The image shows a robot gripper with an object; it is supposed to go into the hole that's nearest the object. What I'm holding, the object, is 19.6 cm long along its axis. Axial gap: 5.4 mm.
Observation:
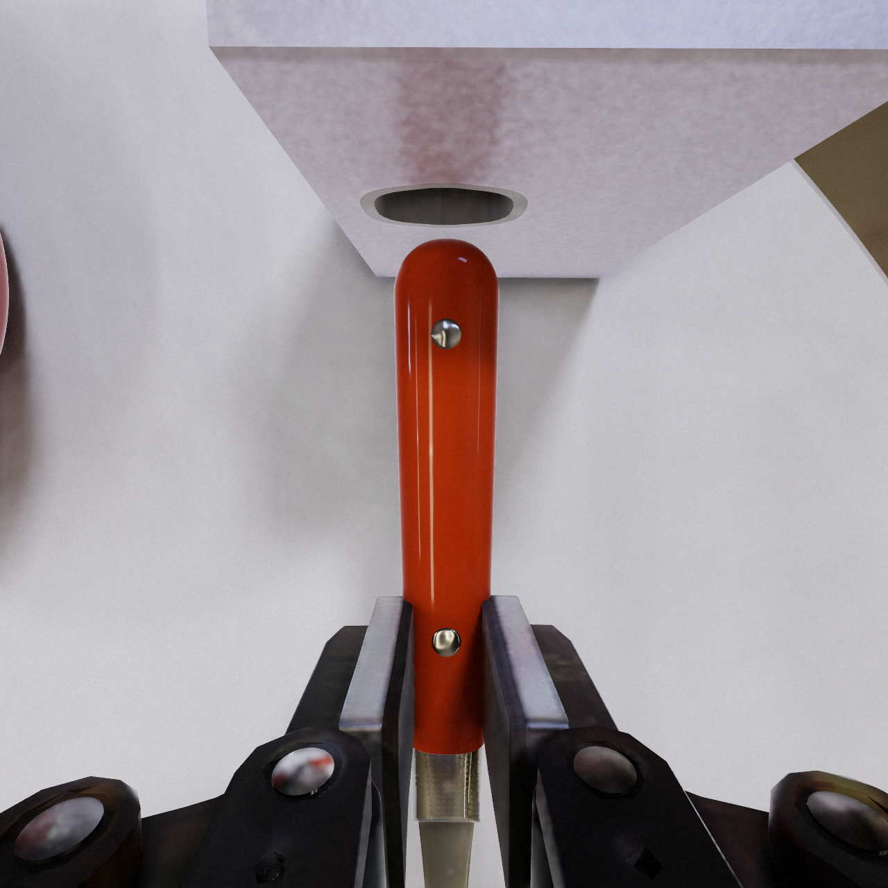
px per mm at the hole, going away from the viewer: 1.9
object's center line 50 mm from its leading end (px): (446, 532)
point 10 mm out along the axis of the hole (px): (443, 269)
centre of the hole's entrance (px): (444, 208)

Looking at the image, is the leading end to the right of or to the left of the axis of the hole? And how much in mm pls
0 mm

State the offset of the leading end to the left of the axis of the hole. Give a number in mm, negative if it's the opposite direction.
0

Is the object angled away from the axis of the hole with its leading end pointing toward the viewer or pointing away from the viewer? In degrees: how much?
away, 5°

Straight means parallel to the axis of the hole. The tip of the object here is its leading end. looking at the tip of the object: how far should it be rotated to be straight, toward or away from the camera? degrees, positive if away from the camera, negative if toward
-5°
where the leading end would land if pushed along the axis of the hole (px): (446, 207)

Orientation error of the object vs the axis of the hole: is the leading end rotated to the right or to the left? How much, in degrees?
0°

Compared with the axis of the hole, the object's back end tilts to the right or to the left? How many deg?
0°
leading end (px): (446, 241)

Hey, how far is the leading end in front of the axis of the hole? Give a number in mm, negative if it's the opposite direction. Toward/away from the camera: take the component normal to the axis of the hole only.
0
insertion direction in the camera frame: [0.01, -0.99, -0.14]
